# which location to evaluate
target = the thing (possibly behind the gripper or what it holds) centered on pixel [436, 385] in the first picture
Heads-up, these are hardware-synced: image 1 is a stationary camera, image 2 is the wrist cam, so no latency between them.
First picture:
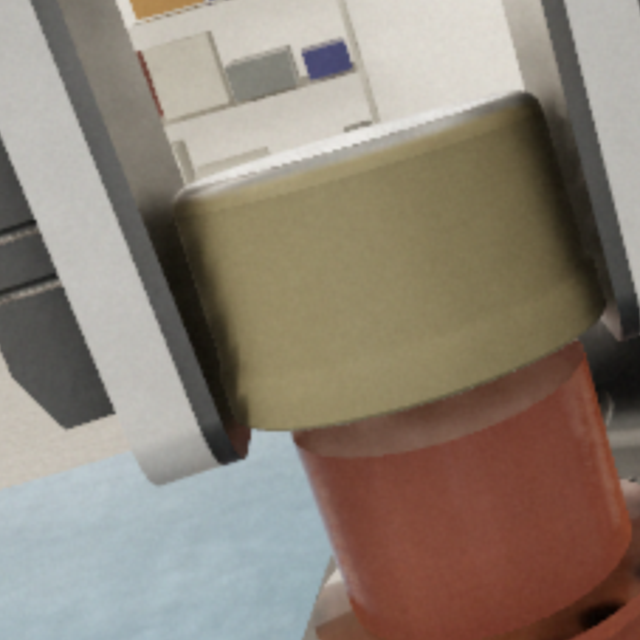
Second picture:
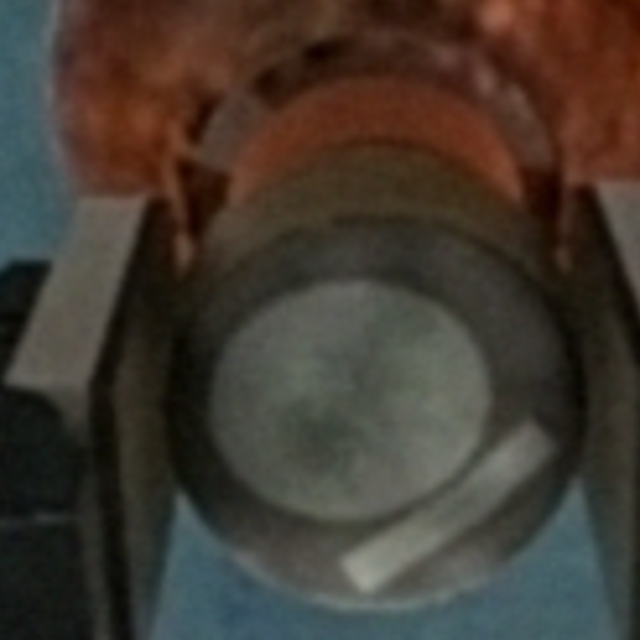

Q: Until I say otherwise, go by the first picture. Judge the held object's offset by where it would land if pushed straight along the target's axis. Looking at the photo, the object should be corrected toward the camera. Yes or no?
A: No
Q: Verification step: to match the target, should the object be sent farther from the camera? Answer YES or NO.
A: YES
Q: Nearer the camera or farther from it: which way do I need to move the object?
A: Farther from it.
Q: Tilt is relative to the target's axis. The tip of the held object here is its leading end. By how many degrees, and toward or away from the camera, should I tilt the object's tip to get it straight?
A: 5 degrees, away from the camera.
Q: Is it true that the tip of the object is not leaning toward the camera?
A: No
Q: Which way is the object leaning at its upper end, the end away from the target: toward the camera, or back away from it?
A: Back away from it
